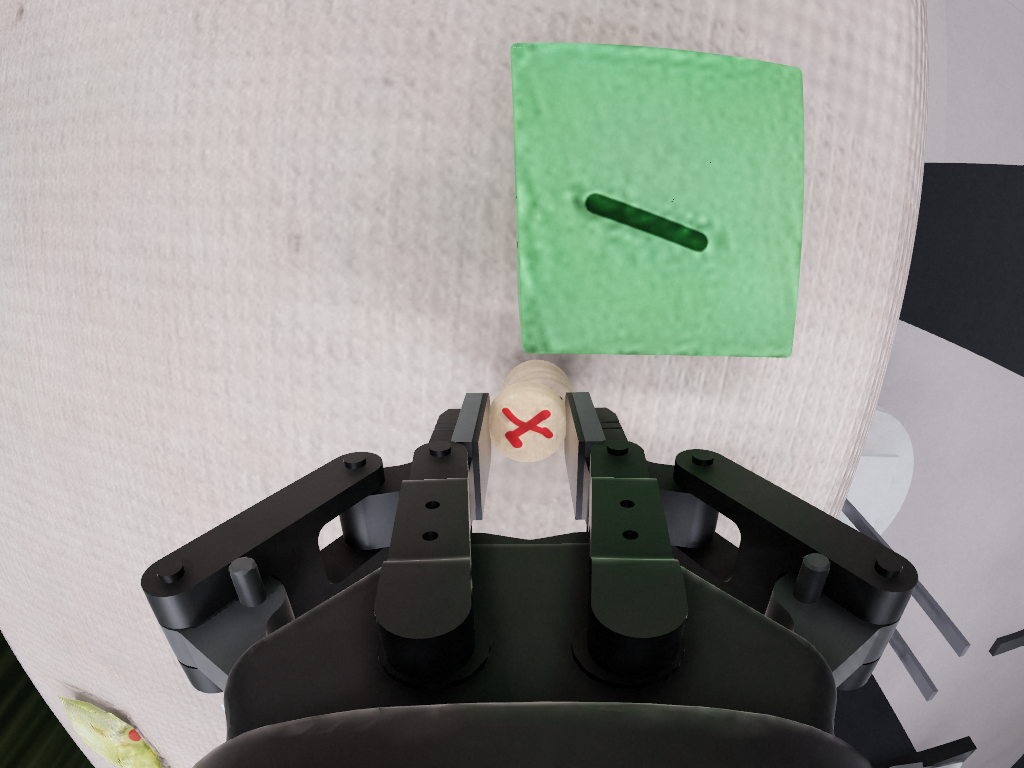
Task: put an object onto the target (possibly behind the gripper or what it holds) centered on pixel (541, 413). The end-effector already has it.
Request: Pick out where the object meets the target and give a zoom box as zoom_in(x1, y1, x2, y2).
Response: zoom_in(440, 330, 600, 490)
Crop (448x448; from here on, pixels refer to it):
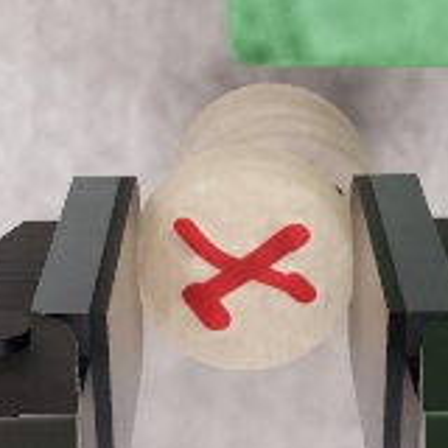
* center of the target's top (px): [284, 233]
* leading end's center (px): [245, 239]
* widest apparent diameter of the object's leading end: 210 px
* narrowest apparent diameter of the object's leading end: 193 px
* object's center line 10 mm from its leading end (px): [245, 276]
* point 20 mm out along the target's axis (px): [290, 308]
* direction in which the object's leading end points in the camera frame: [0.02, -0.33, 0.94]
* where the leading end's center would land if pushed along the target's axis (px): [245, 219]
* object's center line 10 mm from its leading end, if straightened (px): [245, 277]
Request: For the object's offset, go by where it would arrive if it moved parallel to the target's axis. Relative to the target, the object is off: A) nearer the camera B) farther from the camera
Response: A
